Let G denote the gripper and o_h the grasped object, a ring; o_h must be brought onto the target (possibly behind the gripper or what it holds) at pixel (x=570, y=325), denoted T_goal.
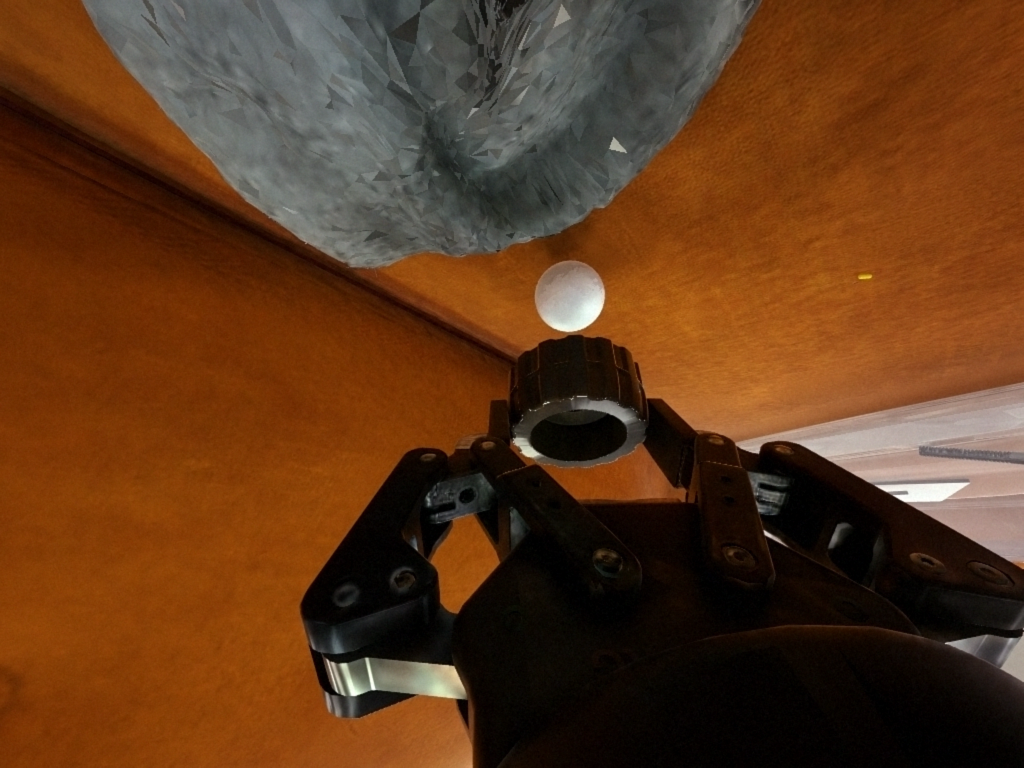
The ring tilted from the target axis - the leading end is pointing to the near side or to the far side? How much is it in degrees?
Far side, 14°
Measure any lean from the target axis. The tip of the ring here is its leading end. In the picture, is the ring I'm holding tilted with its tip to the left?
Yes
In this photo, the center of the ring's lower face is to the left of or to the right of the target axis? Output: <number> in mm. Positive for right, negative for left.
-0.6
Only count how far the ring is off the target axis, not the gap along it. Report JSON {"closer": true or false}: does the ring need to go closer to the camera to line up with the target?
{"closer": false}
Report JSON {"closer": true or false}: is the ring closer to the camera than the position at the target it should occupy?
{"closer": true}
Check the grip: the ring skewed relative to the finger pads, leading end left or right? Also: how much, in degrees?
Right, 3°
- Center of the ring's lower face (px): (572, 381)
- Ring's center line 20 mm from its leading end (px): (575, 415)
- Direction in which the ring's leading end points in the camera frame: [0.03, -0.77, 0.64]
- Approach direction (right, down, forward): [0.02, -0.90, 0.43]
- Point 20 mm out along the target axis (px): (572, 358)
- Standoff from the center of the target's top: 33.6 mm
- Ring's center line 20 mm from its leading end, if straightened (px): (574, 420)
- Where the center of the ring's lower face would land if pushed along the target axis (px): (569, 322)
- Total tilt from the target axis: 15°
